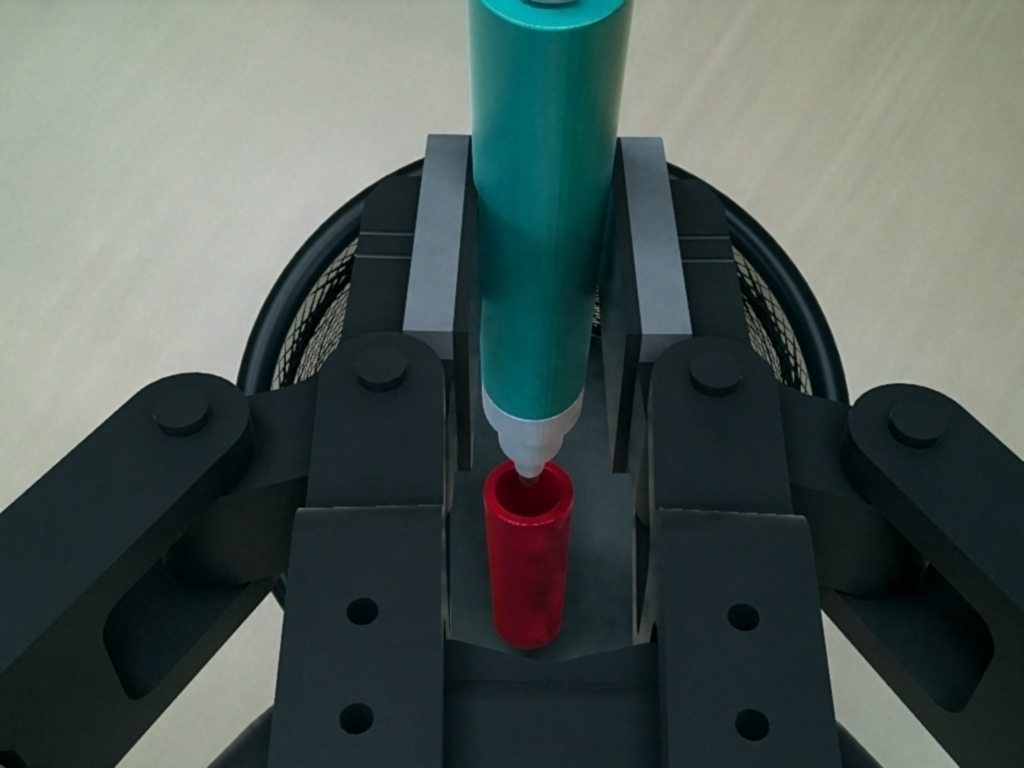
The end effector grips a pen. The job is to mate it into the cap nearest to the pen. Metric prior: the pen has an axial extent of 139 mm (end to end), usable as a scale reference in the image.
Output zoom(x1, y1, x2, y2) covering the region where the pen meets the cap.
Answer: zoom(380, 320, 630, 570)
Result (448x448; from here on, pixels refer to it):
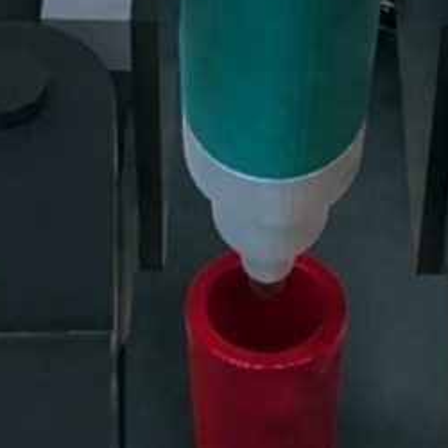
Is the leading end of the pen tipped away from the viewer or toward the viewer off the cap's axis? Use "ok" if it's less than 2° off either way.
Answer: away
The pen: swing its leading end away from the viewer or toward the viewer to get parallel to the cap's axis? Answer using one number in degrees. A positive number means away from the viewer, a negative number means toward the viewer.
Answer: -19
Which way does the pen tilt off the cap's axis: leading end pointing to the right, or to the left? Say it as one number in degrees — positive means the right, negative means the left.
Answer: -1
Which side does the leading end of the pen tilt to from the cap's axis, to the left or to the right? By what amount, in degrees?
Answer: 1° left
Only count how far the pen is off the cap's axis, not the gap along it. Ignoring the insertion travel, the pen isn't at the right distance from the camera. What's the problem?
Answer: It's too far from the camera.
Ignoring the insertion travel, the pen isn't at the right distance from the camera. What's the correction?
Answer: Bring it closer to the camera.
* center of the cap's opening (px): [266, 304]
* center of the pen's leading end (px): [266, 285]
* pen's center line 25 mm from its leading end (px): [271, 186]
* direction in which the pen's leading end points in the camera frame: [0.00, 0.44, 0.90]
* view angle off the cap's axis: 40°
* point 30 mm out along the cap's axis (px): [268, 99]
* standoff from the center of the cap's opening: 1.9 mm
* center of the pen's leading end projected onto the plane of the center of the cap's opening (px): [266, 296]
